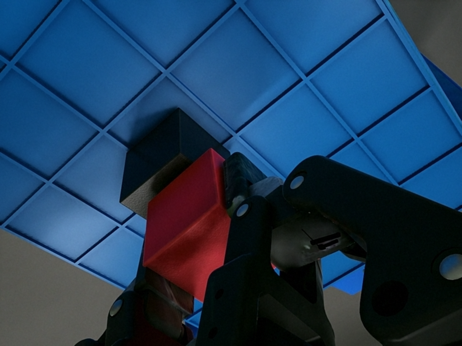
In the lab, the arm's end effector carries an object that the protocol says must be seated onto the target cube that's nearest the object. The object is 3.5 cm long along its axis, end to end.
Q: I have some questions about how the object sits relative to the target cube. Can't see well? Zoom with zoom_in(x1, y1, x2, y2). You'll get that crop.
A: zoom_in(30, 60, 310, 340)
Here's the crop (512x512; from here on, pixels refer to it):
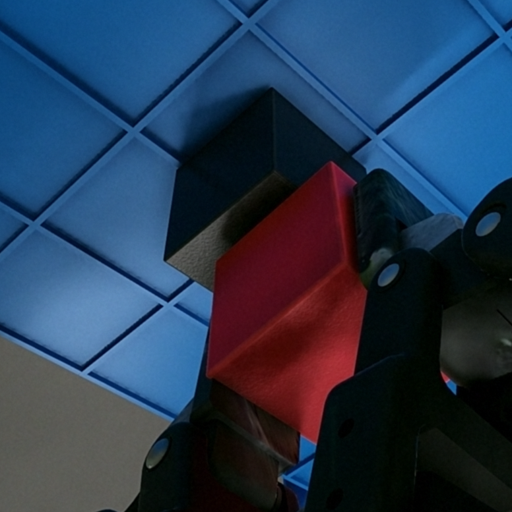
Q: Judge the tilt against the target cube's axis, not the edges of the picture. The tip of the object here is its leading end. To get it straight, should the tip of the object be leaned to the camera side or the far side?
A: Lean it 6° to the camera side.
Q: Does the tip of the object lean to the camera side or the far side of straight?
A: It leans to the far side, by 6°.
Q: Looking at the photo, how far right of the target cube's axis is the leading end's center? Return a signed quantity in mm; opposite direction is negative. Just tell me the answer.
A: 12
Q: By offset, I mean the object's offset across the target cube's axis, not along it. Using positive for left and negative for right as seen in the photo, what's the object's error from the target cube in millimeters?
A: -12 mm
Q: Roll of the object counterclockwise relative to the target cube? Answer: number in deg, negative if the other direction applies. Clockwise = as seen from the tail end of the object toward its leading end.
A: 1
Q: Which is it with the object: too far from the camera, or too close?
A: Too close to the camera, 3 mm.
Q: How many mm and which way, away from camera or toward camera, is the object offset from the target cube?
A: 3 mm toward the camera.
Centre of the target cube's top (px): (274, 259)
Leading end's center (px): (328, 257)
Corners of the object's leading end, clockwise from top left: (214, 261), (330, 158), (439, 253), (327, 341)
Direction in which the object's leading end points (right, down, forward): [-0.11, -0.54, 0.84]
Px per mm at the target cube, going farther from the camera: 3.3
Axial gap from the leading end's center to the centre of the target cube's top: 4 mm
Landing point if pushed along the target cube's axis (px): (327, 246)
